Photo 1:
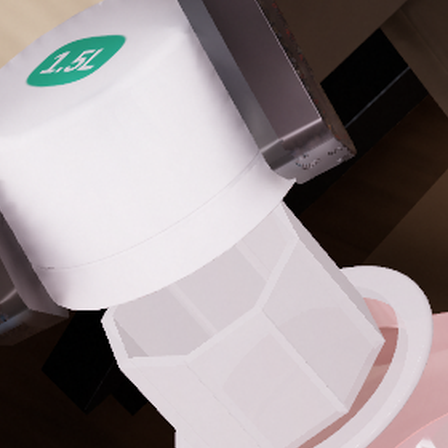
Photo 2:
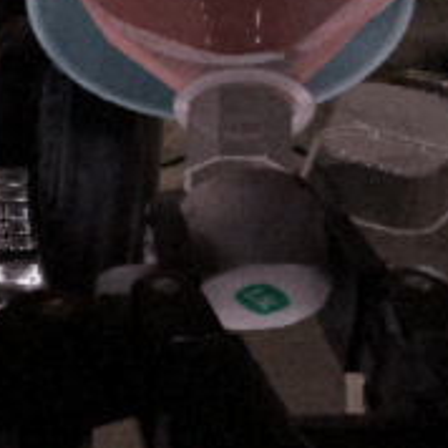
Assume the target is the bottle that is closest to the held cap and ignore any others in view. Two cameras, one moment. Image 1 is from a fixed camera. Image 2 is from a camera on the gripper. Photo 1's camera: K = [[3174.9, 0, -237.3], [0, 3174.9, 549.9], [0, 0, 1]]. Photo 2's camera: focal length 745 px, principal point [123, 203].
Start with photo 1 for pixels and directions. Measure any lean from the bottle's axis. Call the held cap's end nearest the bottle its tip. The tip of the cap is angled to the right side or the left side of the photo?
It is angled to the left side.
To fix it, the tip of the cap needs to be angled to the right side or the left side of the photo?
It needs to be angled to the right side.
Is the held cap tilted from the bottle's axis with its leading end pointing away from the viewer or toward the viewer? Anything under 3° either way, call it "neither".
toward
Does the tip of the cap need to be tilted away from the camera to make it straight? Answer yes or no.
yes
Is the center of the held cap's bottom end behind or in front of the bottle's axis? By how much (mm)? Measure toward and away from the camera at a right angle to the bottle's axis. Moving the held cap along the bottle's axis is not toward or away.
0.3 mm behind
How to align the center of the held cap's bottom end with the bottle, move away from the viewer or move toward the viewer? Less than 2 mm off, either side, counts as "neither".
neither
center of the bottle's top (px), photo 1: [197, 280]
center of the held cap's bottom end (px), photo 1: [175, 221]
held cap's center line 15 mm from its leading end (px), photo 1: [106, 111]
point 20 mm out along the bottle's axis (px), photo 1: [93, 161]
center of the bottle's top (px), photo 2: [237, 182]
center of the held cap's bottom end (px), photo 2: [248, 211]
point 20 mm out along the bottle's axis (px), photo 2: [237, 265]
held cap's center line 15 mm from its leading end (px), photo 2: [257, 269]
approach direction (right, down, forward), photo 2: [0.07, -0.90, 0.43]
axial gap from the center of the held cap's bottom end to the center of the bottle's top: 7.4 mm
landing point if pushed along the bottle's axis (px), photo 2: [248, 181]
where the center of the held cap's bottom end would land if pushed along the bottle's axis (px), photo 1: [213, 265]
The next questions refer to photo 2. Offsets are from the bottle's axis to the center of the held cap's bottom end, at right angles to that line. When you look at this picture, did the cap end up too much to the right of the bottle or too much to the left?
right
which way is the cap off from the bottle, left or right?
right
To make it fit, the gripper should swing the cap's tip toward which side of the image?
Right
